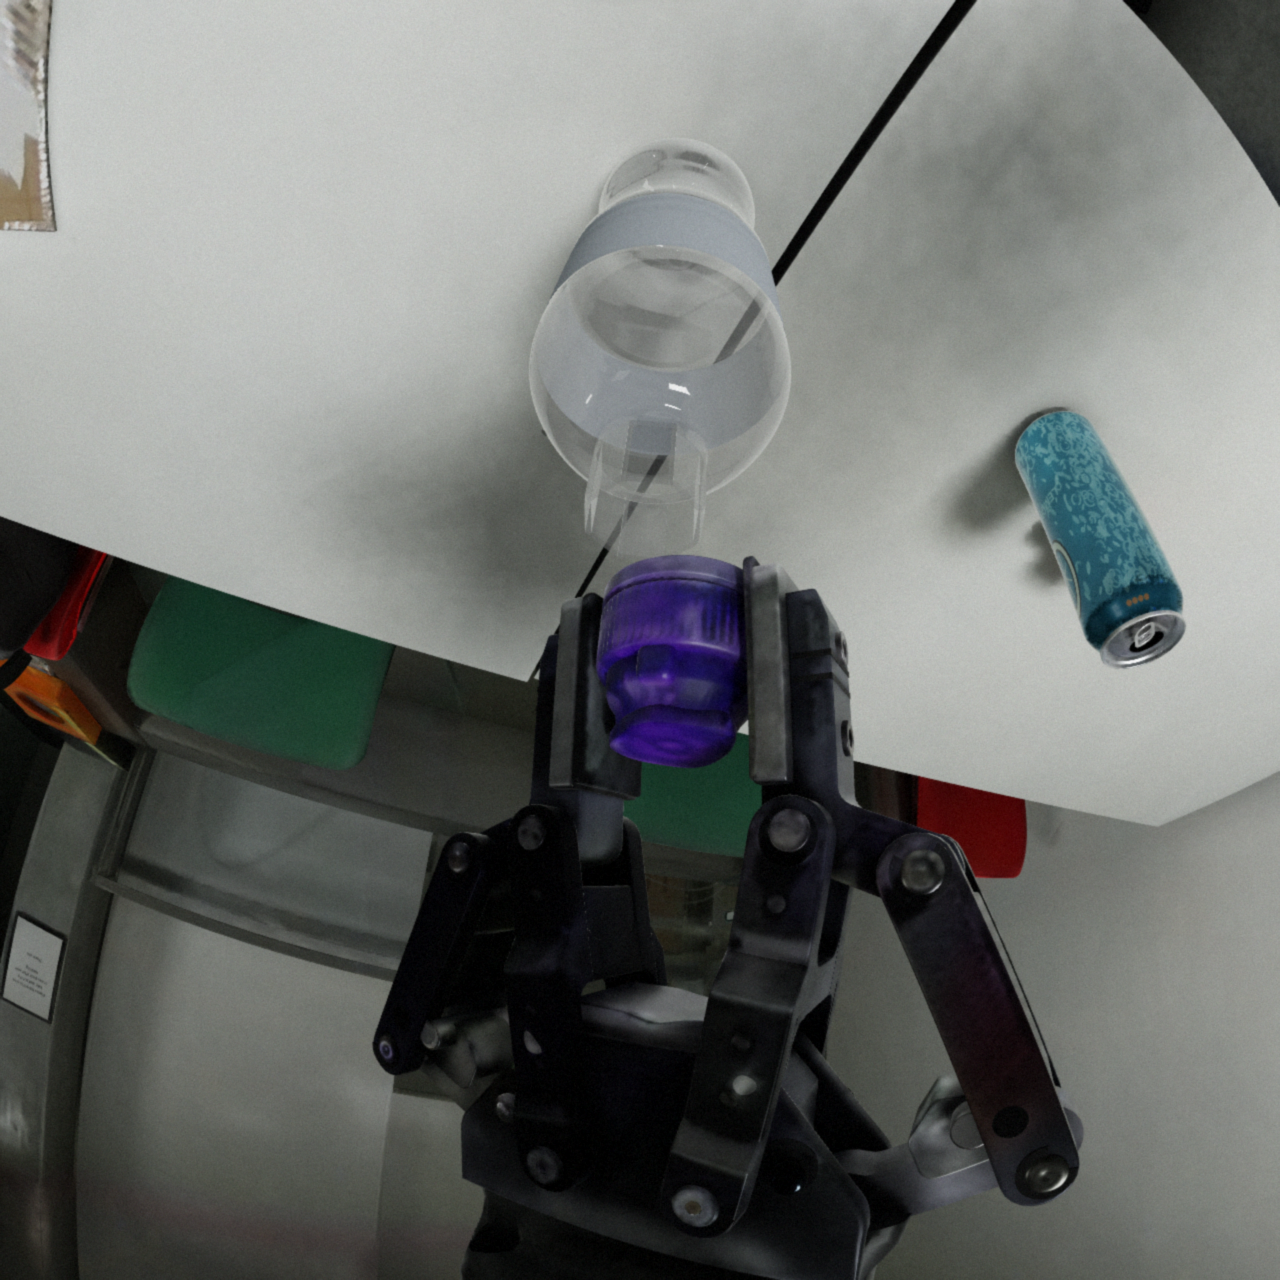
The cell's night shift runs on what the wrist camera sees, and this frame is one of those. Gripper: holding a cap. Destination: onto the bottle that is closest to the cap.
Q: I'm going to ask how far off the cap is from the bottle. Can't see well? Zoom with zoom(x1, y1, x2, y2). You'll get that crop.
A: zoom(490, 340, 890, 740)
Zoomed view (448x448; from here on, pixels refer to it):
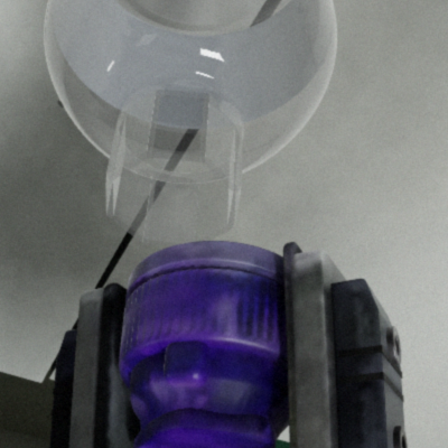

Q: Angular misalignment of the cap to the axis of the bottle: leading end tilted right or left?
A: right

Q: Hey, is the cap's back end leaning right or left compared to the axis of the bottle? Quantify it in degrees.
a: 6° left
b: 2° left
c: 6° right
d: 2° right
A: b

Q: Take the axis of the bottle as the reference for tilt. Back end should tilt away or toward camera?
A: toward

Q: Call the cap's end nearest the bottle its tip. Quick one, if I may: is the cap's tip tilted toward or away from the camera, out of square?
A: Toward

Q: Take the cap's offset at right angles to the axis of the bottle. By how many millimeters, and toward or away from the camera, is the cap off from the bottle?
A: 1 mm toward the camera.

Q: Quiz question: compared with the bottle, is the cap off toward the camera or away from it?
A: Toward it

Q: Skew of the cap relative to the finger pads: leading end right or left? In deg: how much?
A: 0°

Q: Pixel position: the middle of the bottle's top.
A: (170, 203)

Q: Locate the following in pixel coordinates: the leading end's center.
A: (222, 295)

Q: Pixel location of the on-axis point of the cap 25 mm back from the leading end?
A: (210, 435)

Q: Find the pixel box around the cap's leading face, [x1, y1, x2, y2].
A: [129, 239, 316, 340]

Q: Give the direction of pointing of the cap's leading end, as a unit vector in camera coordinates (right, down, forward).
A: [0.11, -0.88, 0.46]

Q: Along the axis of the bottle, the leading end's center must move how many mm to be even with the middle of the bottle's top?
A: 22 mm

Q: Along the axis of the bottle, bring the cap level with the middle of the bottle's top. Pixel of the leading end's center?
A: (226, 204)

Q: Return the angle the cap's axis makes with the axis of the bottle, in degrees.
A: 6°
